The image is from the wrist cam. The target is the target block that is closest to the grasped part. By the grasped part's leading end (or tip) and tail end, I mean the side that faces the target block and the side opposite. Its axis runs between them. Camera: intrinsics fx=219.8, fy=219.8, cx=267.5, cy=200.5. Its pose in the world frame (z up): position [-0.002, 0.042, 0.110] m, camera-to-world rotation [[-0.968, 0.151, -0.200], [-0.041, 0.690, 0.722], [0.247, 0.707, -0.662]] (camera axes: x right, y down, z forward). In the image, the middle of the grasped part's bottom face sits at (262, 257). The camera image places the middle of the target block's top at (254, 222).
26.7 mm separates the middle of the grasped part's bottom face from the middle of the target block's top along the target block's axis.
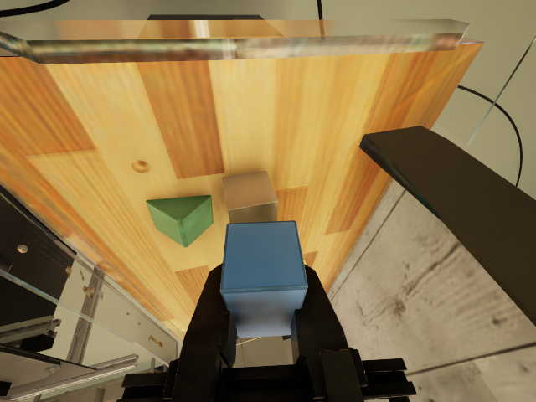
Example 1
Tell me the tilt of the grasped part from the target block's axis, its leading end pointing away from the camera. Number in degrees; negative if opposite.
2
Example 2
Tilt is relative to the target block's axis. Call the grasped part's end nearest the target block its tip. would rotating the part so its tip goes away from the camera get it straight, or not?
no
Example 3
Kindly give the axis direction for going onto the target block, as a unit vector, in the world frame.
[0.00, 0.00, -1.00]
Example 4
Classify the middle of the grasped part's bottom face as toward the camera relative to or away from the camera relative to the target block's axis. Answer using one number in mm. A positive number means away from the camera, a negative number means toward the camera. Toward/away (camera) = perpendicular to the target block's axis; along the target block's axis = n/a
-4.4
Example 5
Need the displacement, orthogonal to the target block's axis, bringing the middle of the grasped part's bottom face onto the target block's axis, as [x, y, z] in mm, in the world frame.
[-1.3, 4.3, 0.0]
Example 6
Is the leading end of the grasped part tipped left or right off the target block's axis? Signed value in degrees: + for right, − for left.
11
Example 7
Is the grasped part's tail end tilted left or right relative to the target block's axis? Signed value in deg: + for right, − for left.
-11
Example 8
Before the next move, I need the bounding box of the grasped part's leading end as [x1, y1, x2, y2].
[226, 219, 296, 284]
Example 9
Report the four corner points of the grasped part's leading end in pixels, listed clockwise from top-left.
(226, 222), (296, 219), (287, 281), (239, 284)
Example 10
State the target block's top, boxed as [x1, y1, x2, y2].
[226, 200, 279, 241]
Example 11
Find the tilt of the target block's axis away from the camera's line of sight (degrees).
53°
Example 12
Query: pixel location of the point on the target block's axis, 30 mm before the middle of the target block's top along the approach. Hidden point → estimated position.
(266, 267)
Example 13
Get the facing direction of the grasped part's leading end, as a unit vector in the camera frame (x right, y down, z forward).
[-0.05, -0.72, 0.69]
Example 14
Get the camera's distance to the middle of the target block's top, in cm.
13.4 cm
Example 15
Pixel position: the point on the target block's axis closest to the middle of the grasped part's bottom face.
(265, 261)
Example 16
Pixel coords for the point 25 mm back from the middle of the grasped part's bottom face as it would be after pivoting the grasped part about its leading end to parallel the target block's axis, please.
(276, 308)
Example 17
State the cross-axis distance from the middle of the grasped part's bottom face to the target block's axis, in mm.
4.4 mm
